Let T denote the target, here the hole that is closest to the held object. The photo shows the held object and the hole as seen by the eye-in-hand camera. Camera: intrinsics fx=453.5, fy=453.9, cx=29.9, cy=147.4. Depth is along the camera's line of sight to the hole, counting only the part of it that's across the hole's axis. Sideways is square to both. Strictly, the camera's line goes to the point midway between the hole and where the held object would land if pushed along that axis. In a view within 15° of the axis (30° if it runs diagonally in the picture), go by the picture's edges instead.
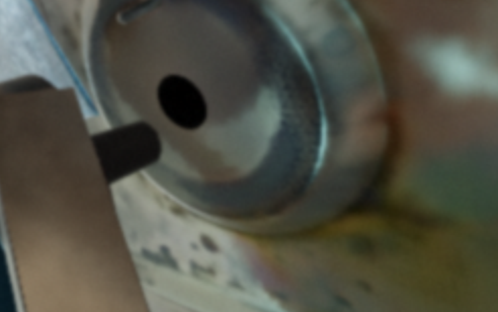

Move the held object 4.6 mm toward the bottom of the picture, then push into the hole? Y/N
No. That move goes the wrong way. Swing the held object's tail end 11.0 degrees toward the bottom of the picture, pivoting on its leading end. Shift the held object 4.6 mm toward the top of the picture. Then push it straight in.
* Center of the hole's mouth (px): (181, 102)
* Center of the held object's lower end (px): (148, 141)
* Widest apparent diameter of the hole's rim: 61 px
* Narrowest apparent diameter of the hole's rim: 42 px
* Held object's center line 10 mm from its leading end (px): (123, 151)
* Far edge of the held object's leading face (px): (137, 148)
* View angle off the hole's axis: 48.9 degrees
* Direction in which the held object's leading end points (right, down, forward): [0.89, -0.32, 0.33]
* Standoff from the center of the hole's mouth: 22.0 mm
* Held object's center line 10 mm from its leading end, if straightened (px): (126, 156)
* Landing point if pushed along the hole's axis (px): (191, 111)
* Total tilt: 11.1 degrees
